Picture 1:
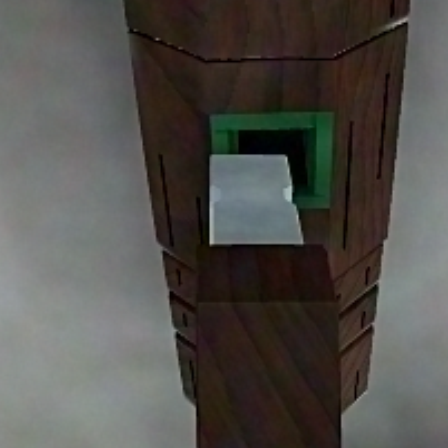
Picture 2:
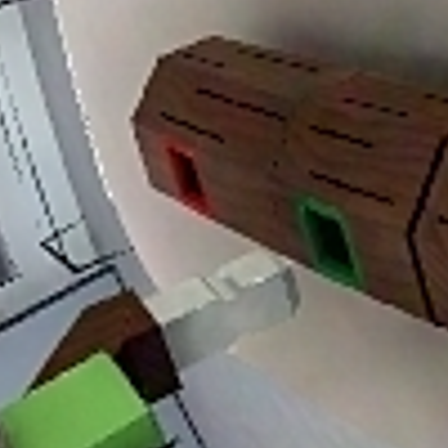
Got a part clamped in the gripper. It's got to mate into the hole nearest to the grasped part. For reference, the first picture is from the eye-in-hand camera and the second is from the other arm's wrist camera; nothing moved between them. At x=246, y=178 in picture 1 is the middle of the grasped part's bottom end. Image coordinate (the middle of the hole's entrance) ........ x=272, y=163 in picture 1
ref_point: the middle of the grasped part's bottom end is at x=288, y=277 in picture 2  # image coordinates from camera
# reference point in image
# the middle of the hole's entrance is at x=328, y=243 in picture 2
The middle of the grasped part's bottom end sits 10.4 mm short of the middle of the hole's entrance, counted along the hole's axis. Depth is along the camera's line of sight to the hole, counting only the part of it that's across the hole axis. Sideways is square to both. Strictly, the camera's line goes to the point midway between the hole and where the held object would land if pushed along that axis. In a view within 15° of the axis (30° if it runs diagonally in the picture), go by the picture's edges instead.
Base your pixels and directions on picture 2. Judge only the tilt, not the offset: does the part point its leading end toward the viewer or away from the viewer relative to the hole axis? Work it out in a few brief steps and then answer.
If it were straight, the part would be seen about 67° from end-on
It's seen about 73° from end-on
Its rear end leans 73 - 67 = 6° away from the viewer, so its leading end points toward the viewer
=> Toward
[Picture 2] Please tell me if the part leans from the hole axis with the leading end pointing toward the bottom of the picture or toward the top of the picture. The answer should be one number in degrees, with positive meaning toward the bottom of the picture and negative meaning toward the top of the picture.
6
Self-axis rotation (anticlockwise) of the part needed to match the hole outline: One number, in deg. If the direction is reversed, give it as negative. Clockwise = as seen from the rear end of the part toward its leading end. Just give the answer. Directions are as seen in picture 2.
4
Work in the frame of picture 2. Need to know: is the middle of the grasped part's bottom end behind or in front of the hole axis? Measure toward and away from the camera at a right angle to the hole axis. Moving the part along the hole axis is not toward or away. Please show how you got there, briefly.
Picture 2: leading end at x=288, y=277, hole at x=328, y=243
Picture 1: leading end at x=246, y=178, hole at x=272, y=163
Let g be the gap along the axis, d the offset away from picture 2's camera, and s the offset downward in picture 2
s ≈ 1.8 mm
In picture 2 it looks 12.0 mm out along the axis: 0.9 g + 0.44 d = 12.0
In picture 1 it looks 2.2 mm out along the axis: 0.57 g - 0.73 d + 0.38 s = 2.2
Solving: g = 10.4 mm, d = 6.0 mm
=> Behind
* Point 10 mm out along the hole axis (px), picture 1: x=274, y=197
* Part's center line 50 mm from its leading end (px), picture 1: x=266, y=386
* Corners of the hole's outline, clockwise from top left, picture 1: x=230, y=131, x=313, y=128, x=311, y=193, x=234, y=196
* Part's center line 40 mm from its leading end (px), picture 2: x=132, y=348
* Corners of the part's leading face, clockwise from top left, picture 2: x=273, y=249, x=293, y=266, x=303, y=305, x=283, y=287
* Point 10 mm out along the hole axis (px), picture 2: x=294, y=263
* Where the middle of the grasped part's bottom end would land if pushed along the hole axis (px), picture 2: x=322, y=256
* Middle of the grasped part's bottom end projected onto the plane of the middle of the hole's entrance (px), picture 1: x=245, y=143
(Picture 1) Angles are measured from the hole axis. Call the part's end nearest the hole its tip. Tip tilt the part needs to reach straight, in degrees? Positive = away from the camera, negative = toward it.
-8°
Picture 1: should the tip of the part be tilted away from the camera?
no
